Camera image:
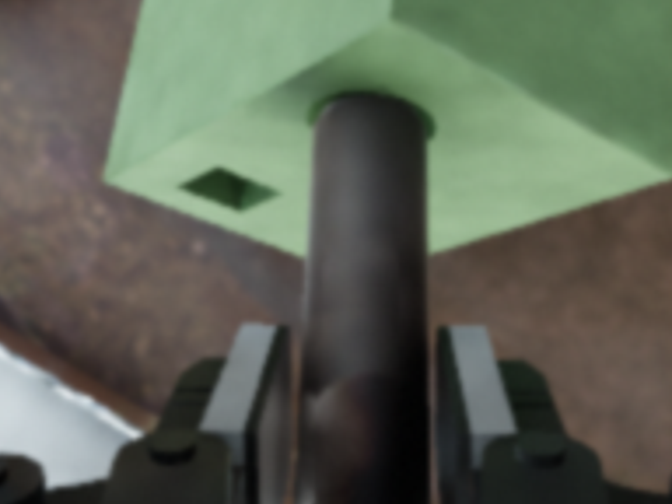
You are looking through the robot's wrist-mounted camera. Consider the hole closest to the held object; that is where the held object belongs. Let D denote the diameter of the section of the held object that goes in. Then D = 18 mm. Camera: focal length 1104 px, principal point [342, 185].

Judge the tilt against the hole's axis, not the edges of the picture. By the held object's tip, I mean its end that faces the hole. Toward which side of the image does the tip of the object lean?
Left
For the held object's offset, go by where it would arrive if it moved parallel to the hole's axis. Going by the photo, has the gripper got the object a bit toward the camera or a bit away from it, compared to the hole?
A bit toward the camera, 4.2 mm.
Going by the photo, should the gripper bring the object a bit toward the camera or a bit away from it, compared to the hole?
A bit away from the camera, 4.2 mm.
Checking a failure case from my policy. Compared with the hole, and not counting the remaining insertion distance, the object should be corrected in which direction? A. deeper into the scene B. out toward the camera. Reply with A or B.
A
